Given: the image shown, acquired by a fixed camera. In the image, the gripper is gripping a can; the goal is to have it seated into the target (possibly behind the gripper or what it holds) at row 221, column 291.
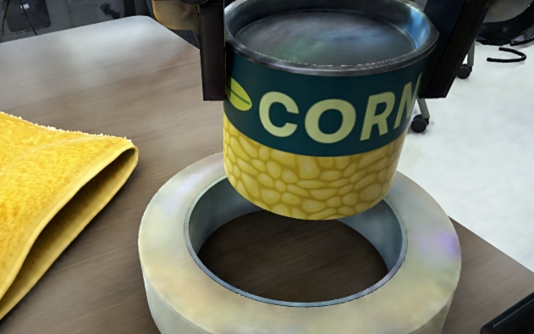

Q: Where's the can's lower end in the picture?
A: (306, 162)
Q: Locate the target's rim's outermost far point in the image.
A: (296, 164)
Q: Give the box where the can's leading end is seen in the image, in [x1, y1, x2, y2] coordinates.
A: [224, 117, 393, 221]
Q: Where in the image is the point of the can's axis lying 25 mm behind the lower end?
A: (313, 106)
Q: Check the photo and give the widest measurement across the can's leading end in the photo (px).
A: 170
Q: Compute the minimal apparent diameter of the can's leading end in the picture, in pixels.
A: 102
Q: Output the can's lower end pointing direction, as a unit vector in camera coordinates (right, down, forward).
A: [0.04, 0.76, 0.65]
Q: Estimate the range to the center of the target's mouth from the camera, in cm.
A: 18.2 cm
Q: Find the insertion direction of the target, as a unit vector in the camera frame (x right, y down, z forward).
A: [0.06, 0.81, 0.59]
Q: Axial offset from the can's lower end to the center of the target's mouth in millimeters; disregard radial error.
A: 13 mm
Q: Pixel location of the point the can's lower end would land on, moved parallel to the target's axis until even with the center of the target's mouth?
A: (304, 189)
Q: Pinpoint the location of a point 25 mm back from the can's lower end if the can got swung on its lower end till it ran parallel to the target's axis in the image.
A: (311, 103)
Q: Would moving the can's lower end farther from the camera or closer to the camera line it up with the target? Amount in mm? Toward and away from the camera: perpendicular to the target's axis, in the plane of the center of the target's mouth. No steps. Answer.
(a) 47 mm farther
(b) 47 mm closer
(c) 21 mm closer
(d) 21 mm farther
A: c
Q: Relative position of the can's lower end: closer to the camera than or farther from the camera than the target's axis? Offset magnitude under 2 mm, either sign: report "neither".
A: farther
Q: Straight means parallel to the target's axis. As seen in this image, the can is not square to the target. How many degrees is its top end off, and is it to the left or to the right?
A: 2 degrees, to the right
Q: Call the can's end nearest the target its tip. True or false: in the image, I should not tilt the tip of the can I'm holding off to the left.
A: True
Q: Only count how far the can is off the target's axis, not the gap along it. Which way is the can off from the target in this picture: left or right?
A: right
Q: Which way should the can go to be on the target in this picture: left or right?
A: left
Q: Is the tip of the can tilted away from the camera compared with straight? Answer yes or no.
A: yes
